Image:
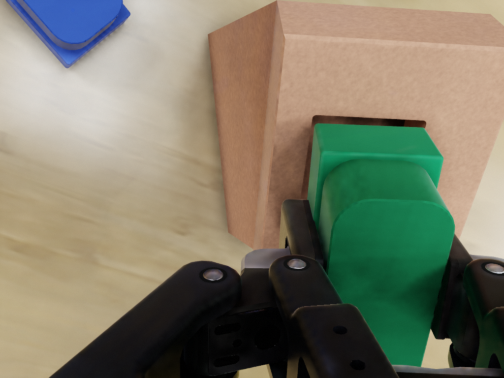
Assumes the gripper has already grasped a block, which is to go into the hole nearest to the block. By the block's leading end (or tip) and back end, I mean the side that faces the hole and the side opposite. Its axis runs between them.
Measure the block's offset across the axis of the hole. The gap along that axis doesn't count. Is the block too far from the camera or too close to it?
Too close to the camera, by 1.7 mm.

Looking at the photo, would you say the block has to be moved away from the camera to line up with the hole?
Yes

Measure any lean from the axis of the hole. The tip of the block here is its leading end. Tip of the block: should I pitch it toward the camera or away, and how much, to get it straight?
Toward, 7°

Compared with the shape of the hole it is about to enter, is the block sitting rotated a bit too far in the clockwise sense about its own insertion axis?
No
